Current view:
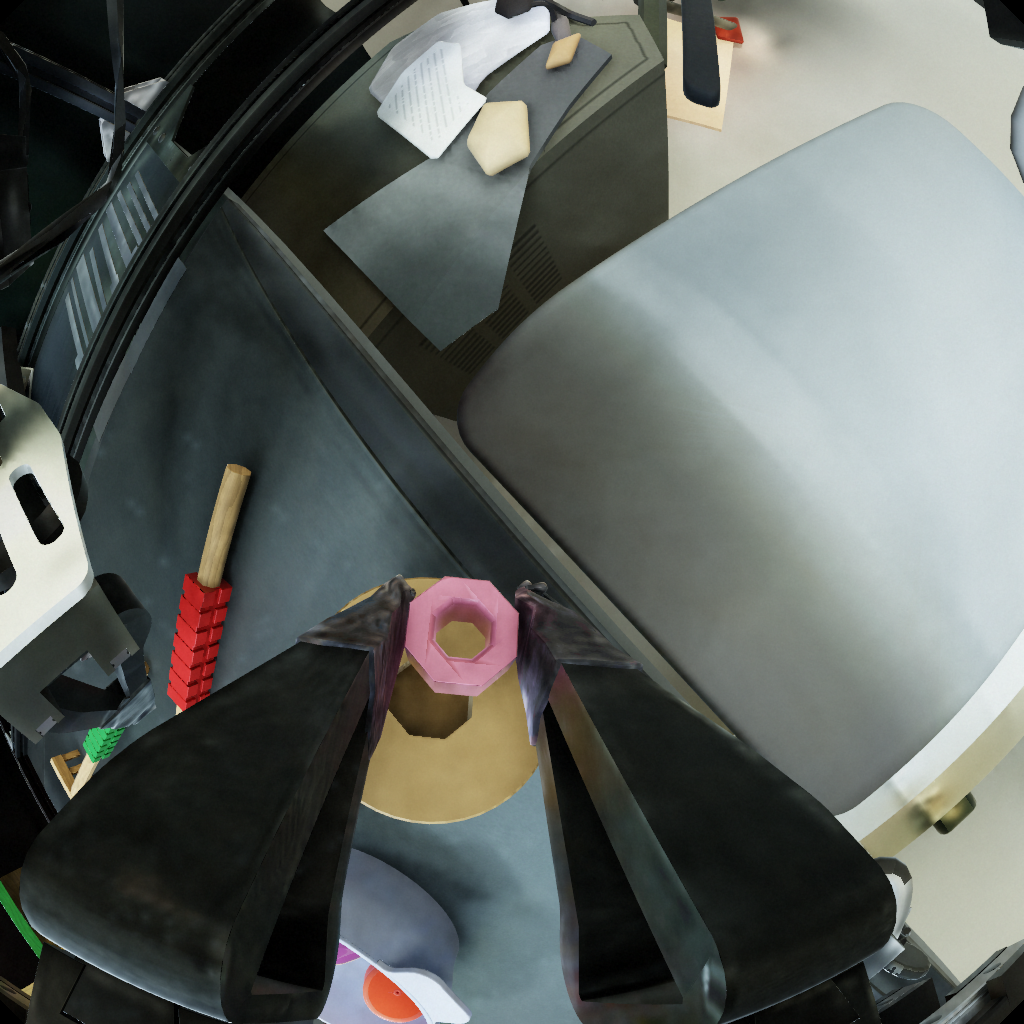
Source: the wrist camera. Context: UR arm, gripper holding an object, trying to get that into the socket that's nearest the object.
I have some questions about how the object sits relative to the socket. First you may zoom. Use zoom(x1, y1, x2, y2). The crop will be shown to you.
zoom(360, 560, 590, 790)
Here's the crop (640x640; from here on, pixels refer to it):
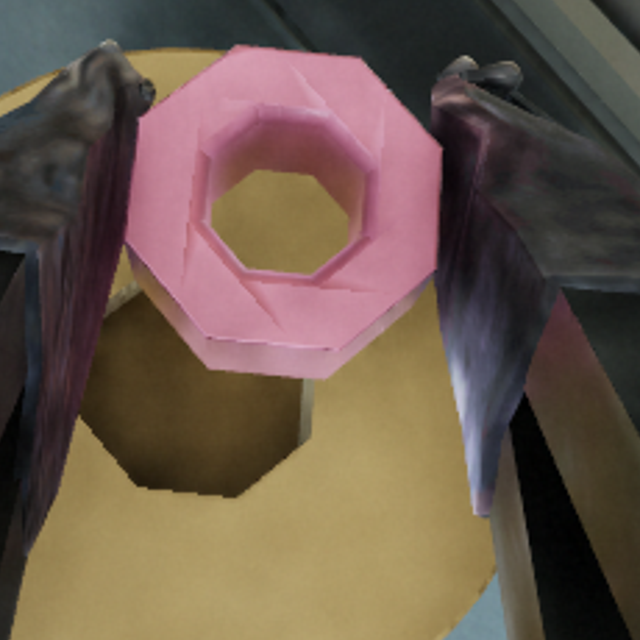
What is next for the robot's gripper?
Tilt the object's tail end 5° right, pivoting on its leading end. Move the object 3.7 mm left and 6.7 mm down in the image. Then slide it straight in.
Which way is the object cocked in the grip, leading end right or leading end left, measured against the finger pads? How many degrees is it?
Right, 1°
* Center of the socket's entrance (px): (197, 377)
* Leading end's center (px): (277, 241)
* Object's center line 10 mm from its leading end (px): (283, 205)
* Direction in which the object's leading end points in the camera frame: [-0.14, 0.49, 0.86]
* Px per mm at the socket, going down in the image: 11.0
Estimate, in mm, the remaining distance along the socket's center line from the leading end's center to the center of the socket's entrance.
Unclear when looking along the axis: probably 20 to 33 mm. A side view would help.
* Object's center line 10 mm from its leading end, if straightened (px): (297, 203)
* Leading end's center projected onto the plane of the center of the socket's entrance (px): (242, 307)
